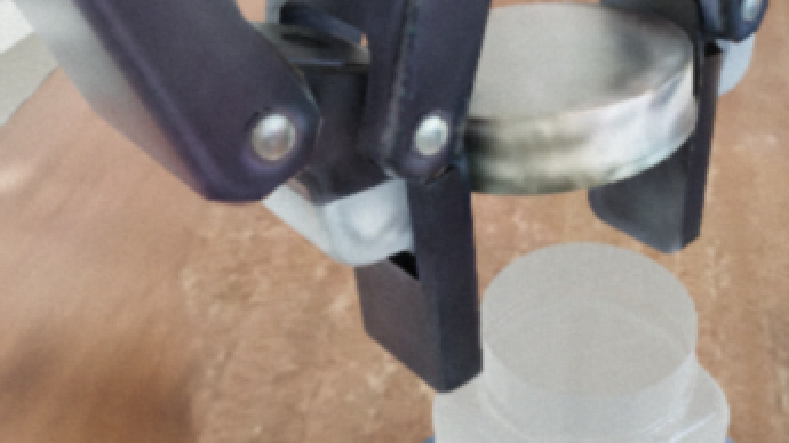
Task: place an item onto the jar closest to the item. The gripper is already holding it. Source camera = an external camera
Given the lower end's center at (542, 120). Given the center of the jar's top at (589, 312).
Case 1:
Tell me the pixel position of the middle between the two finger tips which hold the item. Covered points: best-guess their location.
(543, 296)

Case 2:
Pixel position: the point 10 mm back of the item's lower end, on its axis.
(536, 55)

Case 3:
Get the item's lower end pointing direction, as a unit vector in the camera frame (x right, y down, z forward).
[0.06, 0.81, 0.58]

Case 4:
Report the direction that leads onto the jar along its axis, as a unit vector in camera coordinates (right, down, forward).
[-0.05, 0.74, 0.67]

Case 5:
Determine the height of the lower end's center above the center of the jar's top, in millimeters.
32.2

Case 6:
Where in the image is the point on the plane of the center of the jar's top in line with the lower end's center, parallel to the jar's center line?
(538, 281)

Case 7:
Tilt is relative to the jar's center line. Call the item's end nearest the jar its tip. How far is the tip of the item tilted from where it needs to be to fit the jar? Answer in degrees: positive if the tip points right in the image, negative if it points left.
+7°

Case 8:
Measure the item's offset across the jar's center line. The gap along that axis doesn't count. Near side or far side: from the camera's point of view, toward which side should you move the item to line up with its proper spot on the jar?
Near side

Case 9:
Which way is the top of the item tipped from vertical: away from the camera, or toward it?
away
